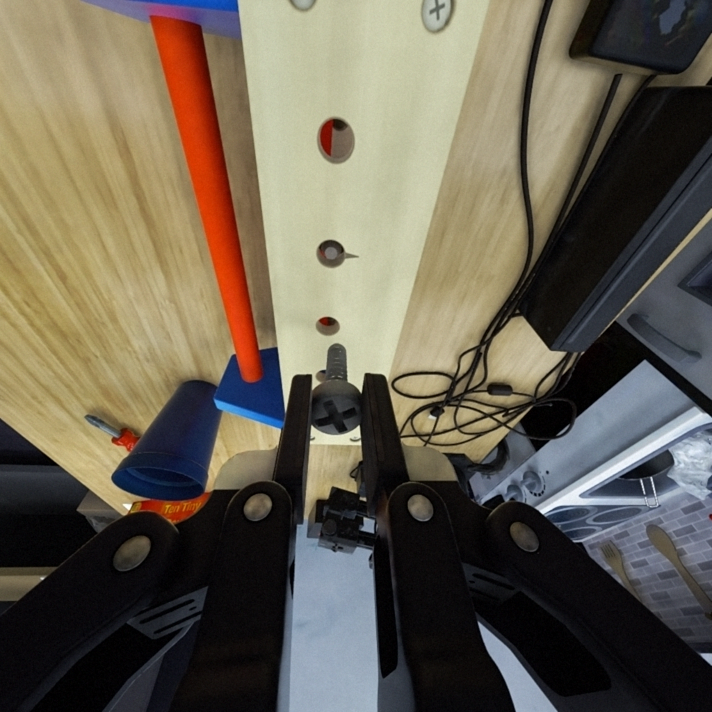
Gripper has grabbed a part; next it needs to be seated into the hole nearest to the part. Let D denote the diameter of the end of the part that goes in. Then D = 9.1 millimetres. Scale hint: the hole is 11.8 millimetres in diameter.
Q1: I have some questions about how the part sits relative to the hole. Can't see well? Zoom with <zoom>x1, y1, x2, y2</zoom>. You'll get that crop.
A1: <zoom>270, 300, 420, 450</zoom>
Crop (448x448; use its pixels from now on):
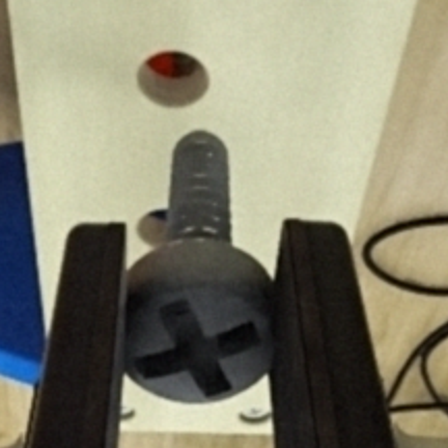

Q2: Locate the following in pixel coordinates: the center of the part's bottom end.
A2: [200, 143]

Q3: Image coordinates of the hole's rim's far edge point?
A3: [172, 106]

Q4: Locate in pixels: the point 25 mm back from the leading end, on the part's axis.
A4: [199, 227]

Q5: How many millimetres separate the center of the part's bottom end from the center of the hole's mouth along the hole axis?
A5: 18.7 mm

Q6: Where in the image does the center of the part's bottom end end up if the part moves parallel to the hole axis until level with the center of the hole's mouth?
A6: [202, 74]

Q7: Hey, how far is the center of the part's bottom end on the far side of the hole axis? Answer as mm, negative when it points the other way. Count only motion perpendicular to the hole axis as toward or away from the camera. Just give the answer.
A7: -1.7

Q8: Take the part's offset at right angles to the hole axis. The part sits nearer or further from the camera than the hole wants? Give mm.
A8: Nearer, 1.7 mm.

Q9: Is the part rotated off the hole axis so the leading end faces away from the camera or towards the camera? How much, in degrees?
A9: 14° away

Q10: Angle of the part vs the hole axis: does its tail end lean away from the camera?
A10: No
